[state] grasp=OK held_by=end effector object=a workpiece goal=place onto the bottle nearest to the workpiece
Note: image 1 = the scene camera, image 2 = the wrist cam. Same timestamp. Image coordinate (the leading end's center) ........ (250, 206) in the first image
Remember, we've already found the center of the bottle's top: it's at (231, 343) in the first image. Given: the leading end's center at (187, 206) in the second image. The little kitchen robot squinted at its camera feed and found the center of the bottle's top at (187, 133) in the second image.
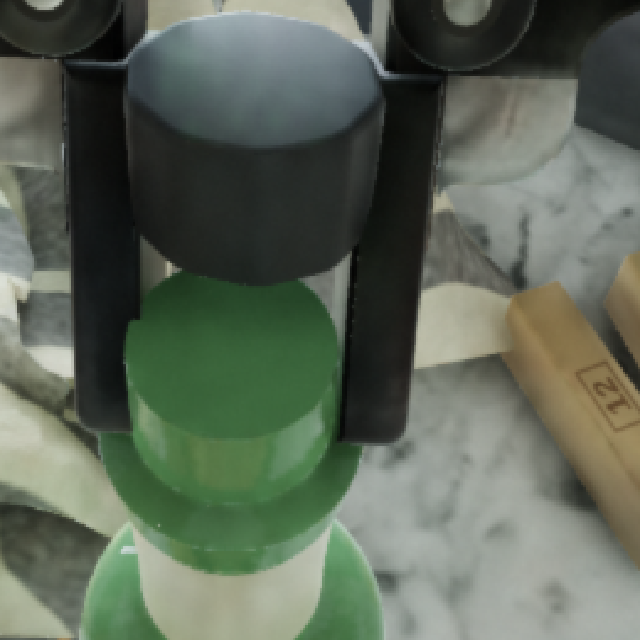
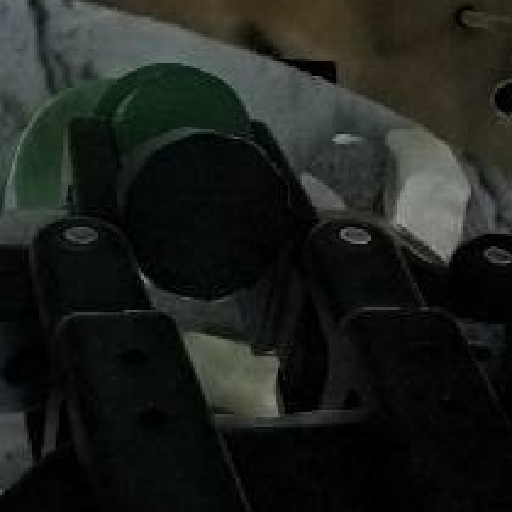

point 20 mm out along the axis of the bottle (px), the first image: (231, 205)
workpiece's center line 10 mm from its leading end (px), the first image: (254, 119)
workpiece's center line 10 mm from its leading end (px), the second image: (201, 215)
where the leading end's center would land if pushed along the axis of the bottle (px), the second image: (179, 209)
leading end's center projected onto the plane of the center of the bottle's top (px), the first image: (249, 247)
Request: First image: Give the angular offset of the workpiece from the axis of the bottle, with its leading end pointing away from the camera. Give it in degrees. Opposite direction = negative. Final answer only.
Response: -10
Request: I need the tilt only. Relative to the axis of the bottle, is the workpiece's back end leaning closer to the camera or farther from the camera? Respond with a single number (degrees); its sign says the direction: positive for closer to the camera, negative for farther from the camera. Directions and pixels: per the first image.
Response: -10
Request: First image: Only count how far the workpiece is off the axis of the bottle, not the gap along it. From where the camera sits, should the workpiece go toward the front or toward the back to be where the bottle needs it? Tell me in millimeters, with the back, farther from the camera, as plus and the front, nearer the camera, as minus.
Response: -11.3 mm
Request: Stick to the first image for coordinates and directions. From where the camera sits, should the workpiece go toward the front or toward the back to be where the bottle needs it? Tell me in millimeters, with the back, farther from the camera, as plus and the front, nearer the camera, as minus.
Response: -11.3 mm
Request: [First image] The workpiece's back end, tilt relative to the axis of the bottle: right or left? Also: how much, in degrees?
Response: right, 1°
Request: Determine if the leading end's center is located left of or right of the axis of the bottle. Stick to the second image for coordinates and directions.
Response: left
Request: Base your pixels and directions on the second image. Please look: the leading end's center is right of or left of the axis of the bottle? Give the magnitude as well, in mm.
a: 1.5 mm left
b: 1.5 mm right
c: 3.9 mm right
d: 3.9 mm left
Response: a
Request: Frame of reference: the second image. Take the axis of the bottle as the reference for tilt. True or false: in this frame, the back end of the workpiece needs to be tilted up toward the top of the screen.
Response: True
